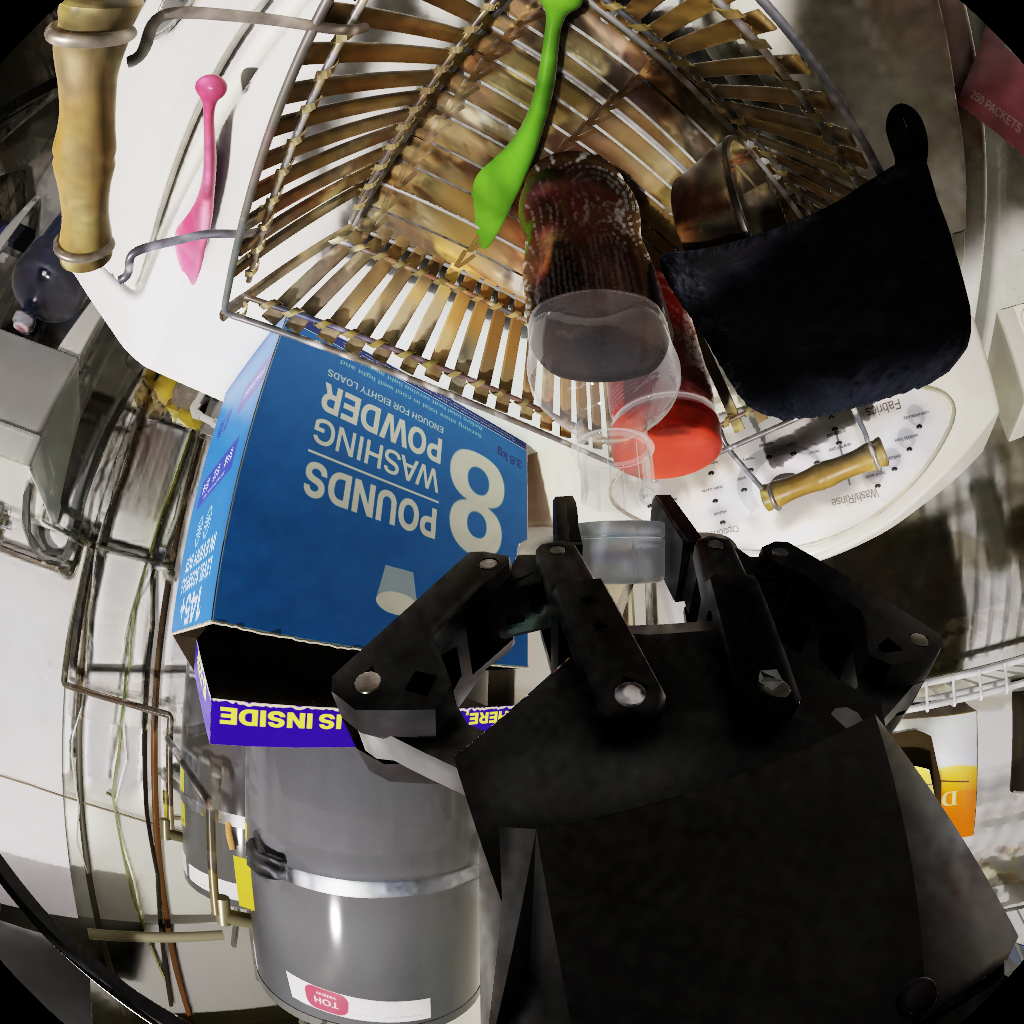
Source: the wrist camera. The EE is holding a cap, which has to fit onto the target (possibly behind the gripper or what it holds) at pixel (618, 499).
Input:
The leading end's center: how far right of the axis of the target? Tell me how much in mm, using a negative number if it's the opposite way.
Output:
0

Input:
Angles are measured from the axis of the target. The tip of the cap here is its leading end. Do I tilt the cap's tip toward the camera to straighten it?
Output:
No.

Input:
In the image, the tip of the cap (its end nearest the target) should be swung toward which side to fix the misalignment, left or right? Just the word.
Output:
left

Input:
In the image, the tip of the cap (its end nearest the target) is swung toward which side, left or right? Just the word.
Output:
right

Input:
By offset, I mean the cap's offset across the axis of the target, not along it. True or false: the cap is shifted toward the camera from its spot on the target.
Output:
True

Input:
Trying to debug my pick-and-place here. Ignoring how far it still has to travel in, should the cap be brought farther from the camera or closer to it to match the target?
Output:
Farther
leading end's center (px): (618, 524)
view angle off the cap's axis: 86°
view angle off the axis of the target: 67°
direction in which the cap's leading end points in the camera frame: [0.00, -0.99, 0.11]
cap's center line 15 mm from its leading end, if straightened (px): (621, 567)
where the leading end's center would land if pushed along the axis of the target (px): (617, 497)
